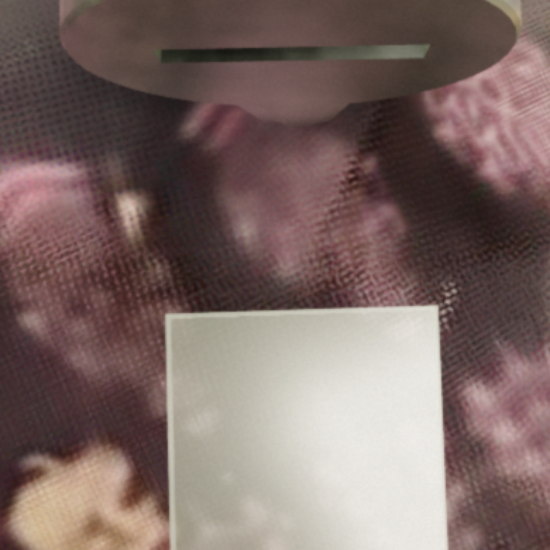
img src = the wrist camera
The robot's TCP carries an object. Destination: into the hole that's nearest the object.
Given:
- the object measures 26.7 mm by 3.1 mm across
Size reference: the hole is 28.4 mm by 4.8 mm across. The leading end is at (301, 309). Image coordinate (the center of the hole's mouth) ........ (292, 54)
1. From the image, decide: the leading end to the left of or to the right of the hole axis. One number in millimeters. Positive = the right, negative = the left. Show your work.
Leading end at (301, 309), hole at (292, 54)
Gap along the axis ≈ 26.9 mm
Pushed straight in, it lands at (296, 43)
Its miss has a component of 4.3 px to the right
Scale that way ≈ 9.7 px/mm
Offset = 4.3 / 9.7 = 0.4 mm
Answer: 0.4
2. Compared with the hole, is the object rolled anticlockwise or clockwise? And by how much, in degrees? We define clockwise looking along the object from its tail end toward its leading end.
Anticlockwise, 2°
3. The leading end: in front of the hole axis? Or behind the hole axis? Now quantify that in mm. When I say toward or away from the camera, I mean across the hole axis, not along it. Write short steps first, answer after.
Leading end at (301, 309), hole at (292, 54)
Gap along the axis ≈ 26.9 mm
Pushed straight in, it lands at (296, 43)
Its miss has a component of 10.6 px toward the viewer
Scale that way ≈ 2.92 px/mm
Offset = 10.6 / 2.92 = 3.6 mm
Answer: In front, 3.6 mm
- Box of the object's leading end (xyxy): [164, 305, 438, 313]
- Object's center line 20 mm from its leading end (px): (308, 514)
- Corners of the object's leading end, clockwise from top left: (164, 313), (438, 305), (435, 305), (170, 313)
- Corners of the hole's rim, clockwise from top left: (153, 49), (430, 44), (424, 58), (160, 63)
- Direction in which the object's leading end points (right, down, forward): [-0.03, -1.00, 0.06]
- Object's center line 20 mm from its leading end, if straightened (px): (306, 514)
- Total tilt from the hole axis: 1°
